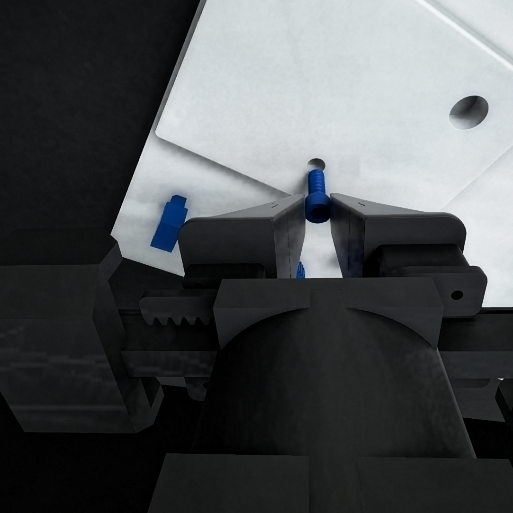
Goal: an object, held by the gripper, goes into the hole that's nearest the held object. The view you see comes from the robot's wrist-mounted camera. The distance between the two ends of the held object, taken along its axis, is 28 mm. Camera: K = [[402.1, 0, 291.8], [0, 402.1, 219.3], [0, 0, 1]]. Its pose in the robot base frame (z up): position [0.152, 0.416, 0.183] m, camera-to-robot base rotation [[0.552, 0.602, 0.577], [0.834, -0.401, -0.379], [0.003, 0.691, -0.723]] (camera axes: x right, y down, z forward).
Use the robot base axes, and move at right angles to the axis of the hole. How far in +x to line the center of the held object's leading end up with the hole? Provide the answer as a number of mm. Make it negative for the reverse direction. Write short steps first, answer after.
Move right ≈ 0.2 mm, along [0.46, 0.89, 0.00]
Move away from the camera ≈ -4.4 mm, along [0.89, -0.46, 0.00]
x: 0.2 × 0.46 + -4.4 × 0.89 = -3.8 mm
=> -3.8

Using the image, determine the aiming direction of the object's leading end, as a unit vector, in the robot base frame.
[0.01, 0.02, -1.00]

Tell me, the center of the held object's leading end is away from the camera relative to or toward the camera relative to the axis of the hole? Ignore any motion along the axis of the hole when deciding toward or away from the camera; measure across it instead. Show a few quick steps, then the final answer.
Leading end at [316, 175], hole at [315, 166]
Gap along the axis ≈ 1.9 mm
Pushed straight in, it lands at [316, 173]
Its miss has a component of 7.1 px away from the camera
Scale that way ≈ 1.61 px/mm
Offset = 7.1 / 1.61 = 4.4 mm
=> Away

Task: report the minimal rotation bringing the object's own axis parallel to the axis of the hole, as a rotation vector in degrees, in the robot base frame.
[-1, 1, 0]

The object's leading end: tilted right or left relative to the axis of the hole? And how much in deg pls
Right, 1°

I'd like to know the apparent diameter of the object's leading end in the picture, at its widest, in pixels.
16 px

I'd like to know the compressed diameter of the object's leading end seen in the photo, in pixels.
13 px

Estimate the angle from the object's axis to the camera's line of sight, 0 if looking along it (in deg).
37°

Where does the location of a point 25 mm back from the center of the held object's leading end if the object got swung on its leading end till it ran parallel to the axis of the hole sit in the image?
[318, 209]
